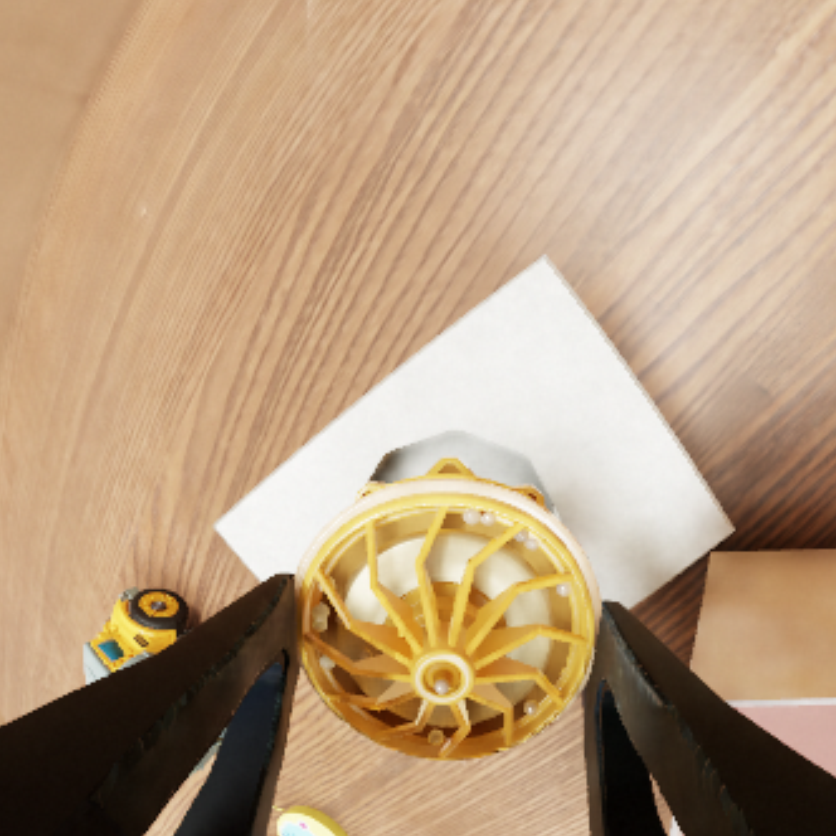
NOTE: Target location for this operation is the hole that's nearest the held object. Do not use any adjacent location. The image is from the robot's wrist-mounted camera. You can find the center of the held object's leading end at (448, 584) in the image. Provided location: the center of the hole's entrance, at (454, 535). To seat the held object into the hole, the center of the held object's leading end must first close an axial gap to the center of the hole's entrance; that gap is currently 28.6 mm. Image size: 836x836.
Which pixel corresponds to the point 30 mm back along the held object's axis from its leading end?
(441, 657)

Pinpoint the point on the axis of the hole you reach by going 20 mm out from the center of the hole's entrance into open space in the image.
(451, 567)

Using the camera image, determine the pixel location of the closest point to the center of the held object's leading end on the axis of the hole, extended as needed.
(450, 583)

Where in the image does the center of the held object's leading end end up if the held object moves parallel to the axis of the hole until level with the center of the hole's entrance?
(452, 535)

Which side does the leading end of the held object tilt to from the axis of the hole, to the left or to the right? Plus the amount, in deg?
0°

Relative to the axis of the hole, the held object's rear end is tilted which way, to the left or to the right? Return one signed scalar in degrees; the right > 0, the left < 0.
0

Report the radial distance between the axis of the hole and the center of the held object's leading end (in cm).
0.04 cm
